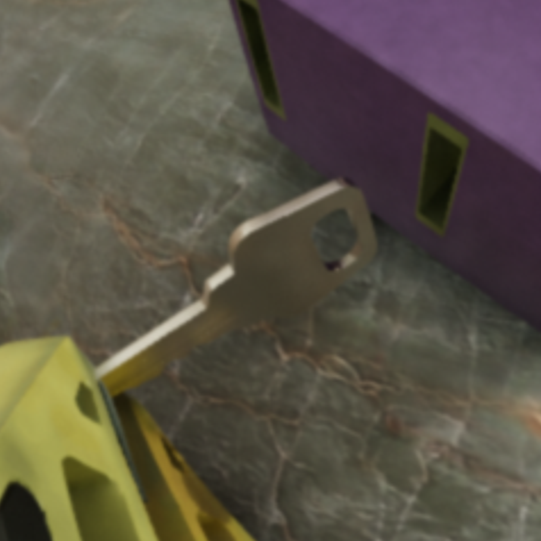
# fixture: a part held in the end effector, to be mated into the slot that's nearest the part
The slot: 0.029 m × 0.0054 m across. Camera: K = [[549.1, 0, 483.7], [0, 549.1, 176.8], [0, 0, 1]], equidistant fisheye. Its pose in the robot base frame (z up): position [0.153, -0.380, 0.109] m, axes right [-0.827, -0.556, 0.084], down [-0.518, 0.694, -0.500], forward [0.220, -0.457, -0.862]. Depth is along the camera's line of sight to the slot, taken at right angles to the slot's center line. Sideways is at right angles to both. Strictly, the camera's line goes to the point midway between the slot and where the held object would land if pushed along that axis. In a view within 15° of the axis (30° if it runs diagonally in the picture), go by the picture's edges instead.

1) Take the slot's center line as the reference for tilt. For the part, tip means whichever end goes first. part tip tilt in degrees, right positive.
17

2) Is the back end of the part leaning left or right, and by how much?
Left, 17°

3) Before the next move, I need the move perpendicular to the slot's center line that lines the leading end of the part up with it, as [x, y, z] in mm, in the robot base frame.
[-2.6, 0.0, -6.2]

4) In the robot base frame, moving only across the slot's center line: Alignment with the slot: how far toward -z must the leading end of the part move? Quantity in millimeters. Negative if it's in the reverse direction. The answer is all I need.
6

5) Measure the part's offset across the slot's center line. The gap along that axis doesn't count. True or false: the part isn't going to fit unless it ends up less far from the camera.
False

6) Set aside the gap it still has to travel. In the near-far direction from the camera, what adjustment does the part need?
Move it farther from the camera.

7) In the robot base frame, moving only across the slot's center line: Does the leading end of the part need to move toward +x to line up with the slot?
No

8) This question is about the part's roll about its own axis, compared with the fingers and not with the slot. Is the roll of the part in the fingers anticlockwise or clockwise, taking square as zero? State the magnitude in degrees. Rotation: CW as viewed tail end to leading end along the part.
9 degrees clockwise

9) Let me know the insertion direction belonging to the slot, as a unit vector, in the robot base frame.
[0.00, -1.00, 0.00]

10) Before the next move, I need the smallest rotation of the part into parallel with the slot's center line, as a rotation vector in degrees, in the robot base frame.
[-1, 0, 18]

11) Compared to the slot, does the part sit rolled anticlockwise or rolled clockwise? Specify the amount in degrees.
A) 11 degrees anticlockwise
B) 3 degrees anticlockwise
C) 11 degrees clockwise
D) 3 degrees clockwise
A
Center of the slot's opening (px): (436, 185)
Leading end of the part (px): (368, 216)
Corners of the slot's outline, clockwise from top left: (429, 126), (462, 148), (442, 229), (418, 212)
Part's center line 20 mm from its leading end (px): (246, 293)
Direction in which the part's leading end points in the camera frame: [0.78, -0.50, 0.38]
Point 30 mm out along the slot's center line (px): (310, 336)
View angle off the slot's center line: 67 degrees
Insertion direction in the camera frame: [0.56, -0.69, 0.46]
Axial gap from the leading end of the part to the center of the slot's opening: 12 mm
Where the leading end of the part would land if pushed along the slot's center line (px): (422, 155)
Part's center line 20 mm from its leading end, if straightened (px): (274, 327)
